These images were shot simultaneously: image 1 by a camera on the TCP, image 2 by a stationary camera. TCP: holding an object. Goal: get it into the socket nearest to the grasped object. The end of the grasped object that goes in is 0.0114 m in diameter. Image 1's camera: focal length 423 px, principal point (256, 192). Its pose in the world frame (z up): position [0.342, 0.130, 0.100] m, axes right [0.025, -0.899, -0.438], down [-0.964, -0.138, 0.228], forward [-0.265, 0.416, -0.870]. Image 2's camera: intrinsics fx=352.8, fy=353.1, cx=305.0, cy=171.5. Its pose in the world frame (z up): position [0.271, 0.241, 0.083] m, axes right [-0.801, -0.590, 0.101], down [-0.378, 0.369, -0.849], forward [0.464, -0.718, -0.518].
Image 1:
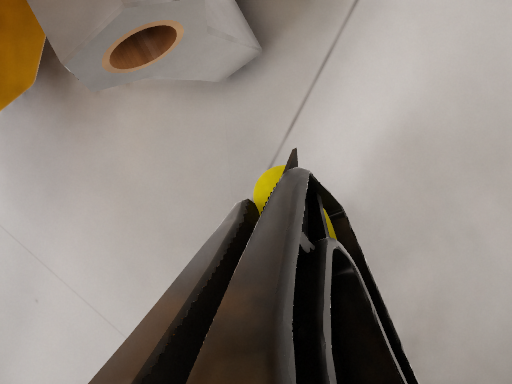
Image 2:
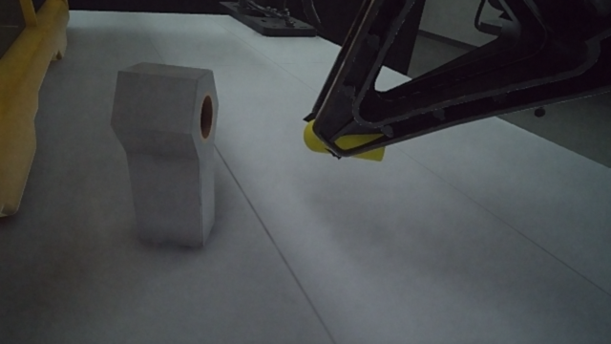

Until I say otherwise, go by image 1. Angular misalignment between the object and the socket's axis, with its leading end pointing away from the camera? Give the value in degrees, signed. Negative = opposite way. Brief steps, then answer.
If it were straight, the object would be seen about 87° from end-on
It's seen about 86° from end-on
Its back end leans 87 - 86 = 1° nearer to the camera, so its leading end points further from the camera
So: 1
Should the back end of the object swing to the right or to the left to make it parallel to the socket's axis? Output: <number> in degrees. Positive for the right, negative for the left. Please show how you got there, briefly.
Leading end at (272, 167)
10 mm back along its center line: (295, 222)
If it were straight, that would be at (301, 219)
The difference has a component of 6.1 px to the left
At about 5.94 px/mm, that's 6.1 / 5.94 = 1.0 mm
Its back end leans asin(1.0 / 10) = 6° that way, so its leading end points to the right
So: 6
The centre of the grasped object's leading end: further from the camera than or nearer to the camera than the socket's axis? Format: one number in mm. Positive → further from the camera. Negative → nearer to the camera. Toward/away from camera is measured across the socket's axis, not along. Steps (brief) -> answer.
Image 1: leading end at (272, 167), socket at (144, 48)
Image 2: leading end at (303, 134), socket at (206, 117)
Let g be the gap along the axis, d the offset away from image 1's camera, and s the offset to the right in image 1
s ≈ 9.2 mm
In image 1 it looks 25.6 mm out along the axis: 0.92 g + 0.4 d - 0.03 s = 25.6
In image 2 it looks 2.0 mm across the axis (down is positive): 1.0 d + 0.1 s = 2.0
Solving: g = 27.7 mm, d = 1.1 mm
So: 1.1
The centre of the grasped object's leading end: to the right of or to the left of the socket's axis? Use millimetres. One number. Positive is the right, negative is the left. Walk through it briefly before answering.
Leading end at (272, 167), socket at (144, 48)
Gap along the axis ≈ 27.8 mm
Pushed straight in, it lands at (193, 24)
Its miss has a component of 54.6 px to the right
Scale that way ≈ 5.94 px/mm
Offset = 54.6 / 5.94 = 9.2 mm
So: 9.2
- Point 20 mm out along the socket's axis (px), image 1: (201, 153)
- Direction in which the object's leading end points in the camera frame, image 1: [-0.39, -0.92, 0.03]
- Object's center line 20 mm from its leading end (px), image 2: (368, 139)
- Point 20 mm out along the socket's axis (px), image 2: (277, 124)
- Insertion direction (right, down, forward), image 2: [-0.99, -0.11, -0.02]
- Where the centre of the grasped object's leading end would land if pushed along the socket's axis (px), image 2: (214, 124)
